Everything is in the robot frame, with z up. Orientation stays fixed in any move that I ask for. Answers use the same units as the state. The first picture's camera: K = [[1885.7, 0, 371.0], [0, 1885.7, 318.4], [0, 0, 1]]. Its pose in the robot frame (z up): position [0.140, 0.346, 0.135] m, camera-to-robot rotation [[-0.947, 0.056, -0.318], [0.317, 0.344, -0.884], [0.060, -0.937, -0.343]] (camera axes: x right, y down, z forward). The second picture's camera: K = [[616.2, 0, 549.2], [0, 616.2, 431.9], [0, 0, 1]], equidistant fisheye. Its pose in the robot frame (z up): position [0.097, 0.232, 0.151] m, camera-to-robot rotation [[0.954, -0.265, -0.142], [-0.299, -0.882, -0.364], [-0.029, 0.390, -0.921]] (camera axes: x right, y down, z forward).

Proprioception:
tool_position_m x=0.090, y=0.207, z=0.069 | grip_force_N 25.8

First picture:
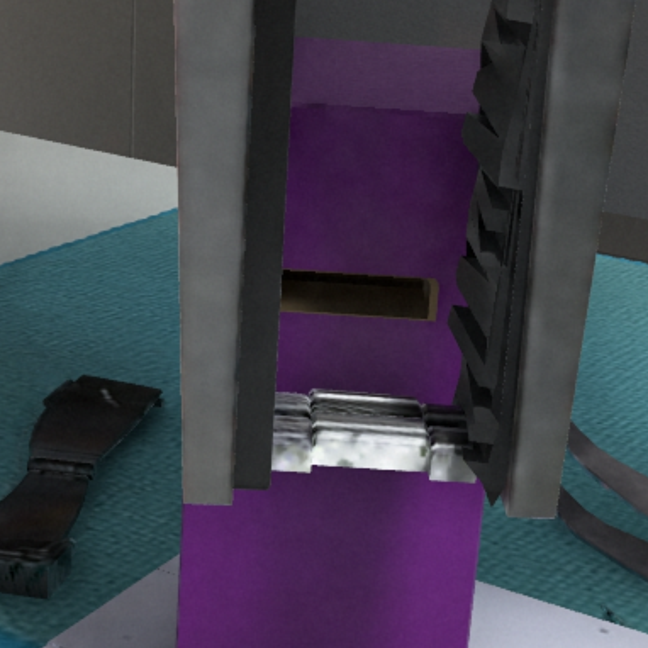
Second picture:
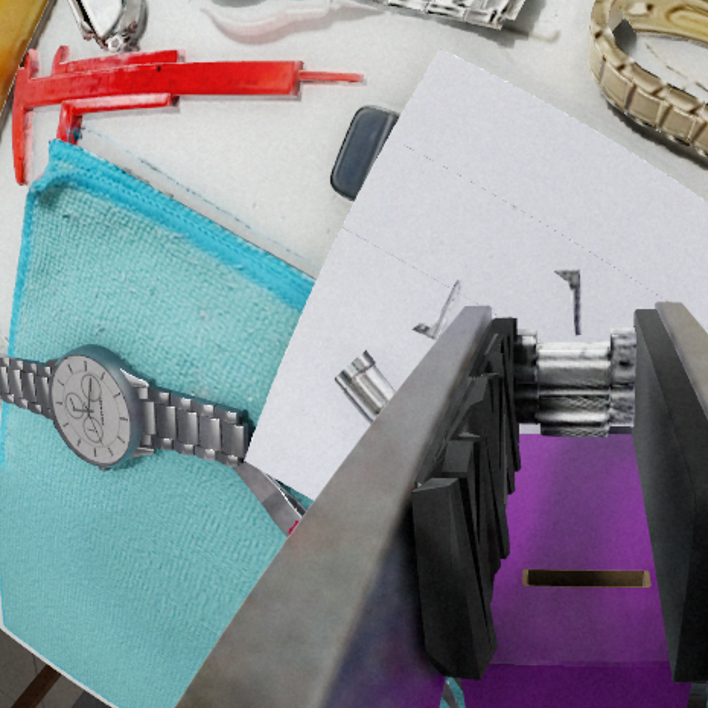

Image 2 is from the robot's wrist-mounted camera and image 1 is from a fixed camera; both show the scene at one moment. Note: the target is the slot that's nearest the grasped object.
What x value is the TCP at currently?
0.090
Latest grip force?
25.8 N
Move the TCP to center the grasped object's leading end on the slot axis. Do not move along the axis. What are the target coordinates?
x=0.092, y=0.206, z=0.071
